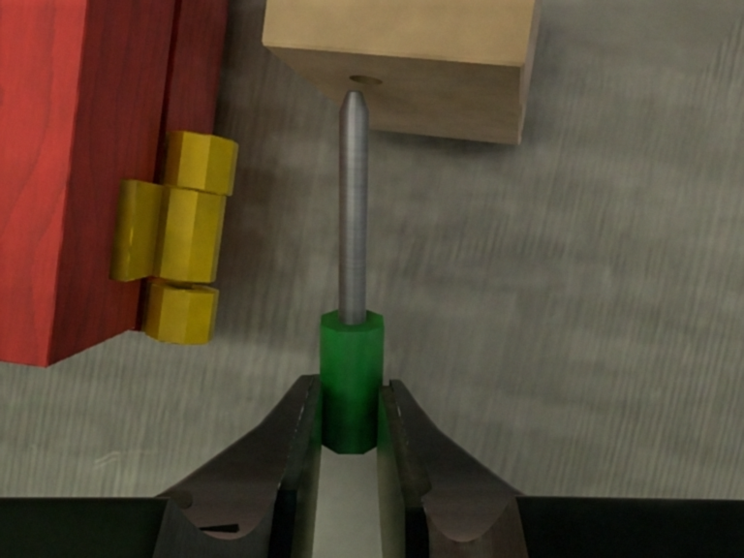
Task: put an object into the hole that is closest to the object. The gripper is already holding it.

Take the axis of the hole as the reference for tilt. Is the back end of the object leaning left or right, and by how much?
Right, 7°
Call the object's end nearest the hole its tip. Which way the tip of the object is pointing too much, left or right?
It points too much to the left.
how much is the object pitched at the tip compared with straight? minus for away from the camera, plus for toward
+13°
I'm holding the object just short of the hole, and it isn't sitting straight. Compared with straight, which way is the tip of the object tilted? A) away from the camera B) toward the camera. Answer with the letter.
B
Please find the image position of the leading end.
[354, 90]
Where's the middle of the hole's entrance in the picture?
[365, 80]
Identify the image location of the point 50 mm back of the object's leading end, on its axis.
[352, 327]
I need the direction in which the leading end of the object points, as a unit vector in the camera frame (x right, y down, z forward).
[0.02, -0.95, -0.31]
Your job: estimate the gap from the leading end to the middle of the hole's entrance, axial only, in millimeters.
2 mm
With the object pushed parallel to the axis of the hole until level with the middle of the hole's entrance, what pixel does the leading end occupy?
[356, 77]
